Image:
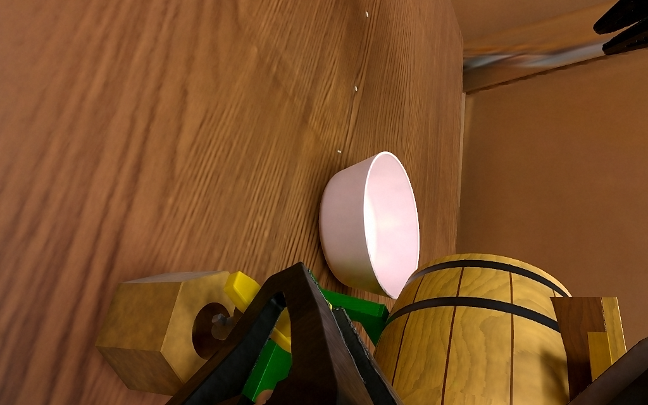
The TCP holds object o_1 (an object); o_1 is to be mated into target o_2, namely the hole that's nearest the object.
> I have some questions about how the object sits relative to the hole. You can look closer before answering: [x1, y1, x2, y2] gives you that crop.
[160, 235, 330, 405]
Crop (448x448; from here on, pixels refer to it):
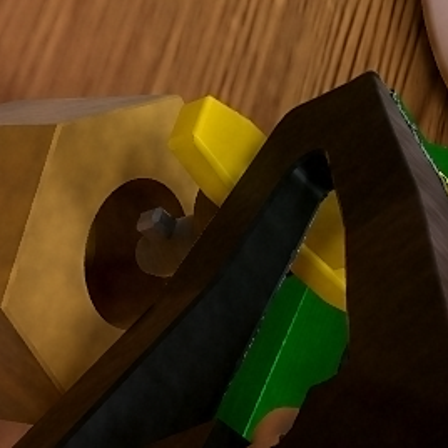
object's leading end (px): [147, 255]
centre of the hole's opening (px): [139, 252]
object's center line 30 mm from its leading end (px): [295, 210]
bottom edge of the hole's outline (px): [130, 330]
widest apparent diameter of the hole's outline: 153 px
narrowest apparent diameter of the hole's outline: 103 px
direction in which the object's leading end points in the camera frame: [-0.83, 0.35, 0.44]
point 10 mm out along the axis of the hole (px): [187, 255]
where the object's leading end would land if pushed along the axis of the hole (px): [132, 254]
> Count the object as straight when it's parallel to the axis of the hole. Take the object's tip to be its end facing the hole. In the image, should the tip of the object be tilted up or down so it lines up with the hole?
up
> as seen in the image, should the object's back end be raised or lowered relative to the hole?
it should be lowered.
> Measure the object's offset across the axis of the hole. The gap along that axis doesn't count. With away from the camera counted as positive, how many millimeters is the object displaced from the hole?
-1.5 mm
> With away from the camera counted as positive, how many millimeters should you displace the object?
1.5 mm
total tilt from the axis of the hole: 14°
